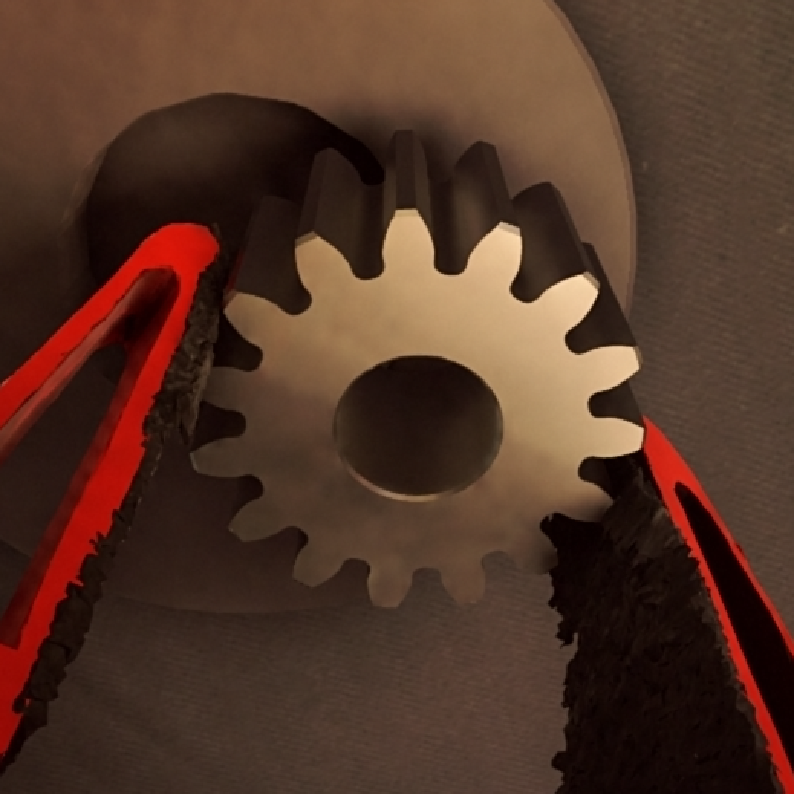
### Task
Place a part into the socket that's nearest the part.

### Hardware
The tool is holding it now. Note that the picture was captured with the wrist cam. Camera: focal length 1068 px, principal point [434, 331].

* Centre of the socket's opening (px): [241, 275]
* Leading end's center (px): [413, 313]
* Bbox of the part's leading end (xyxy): [226, 129, 600, 469]
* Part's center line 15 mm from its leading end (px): [416, 376]
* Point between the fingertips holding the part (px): [425, 353]
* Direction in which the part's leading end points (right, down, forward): [-0.03, -0.44, 0.90]
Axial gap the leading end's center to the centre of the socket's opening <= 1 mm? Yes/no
No
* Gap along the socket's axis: 13 mm
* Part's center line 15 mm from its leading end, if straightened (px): [422, 363]
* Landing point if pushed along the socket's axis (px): [407, 279]
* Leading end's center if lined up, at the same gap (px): [231, 309]
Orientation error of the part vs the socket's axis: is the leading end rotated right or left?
Right
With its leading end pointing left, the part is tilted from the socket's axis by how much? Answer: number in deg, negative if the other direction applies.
-2
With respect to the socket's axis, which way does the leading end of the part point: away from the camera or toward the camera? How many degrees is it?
6° toward
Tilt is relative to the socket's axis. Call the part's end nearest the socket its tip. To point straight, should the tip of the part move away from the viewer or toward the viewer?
away
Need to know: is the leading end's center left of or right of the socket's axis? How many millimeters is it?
20 mm right
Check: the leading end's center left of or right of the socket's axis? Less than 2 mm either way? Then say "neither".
Right
